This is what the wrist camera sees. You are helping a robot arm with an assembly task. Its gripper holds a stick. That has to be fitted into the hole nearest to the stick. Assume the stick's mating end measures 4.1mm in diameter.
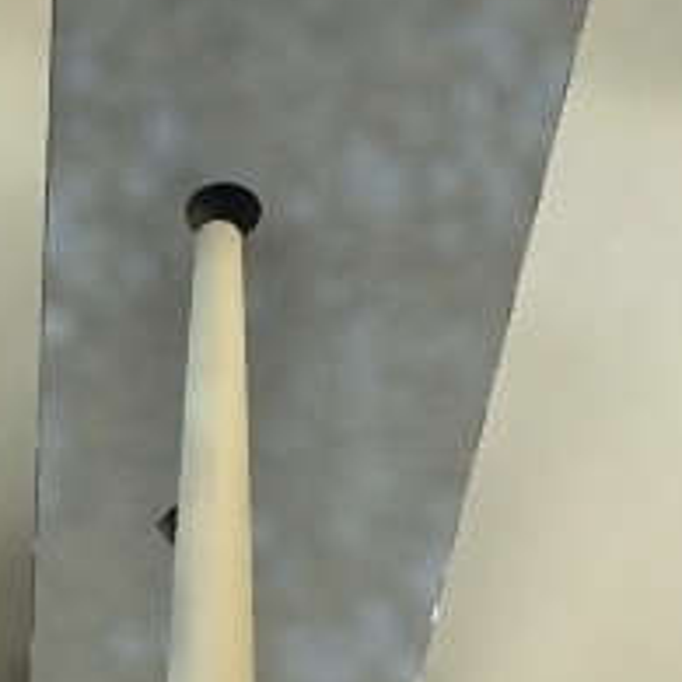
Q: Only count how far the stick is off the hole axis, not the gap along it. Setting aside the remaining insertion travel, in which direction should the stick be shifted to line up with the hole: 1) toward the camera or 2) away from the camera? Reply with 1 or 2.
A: 1
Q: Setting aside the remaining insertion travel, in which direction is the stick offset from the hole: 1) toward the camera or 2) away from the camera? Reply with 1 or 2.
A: 2
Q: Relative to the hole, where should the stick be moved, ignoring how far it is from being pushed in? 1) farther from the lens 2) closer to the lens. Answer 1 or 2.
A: 2
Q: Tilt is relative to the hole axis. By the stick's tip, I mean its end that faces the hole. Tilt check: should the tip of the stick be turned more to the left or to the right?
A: left
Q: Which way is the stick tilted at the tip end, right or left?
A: Right
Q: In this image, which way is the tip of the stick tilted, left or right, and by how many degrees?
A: Right, 2 degrees
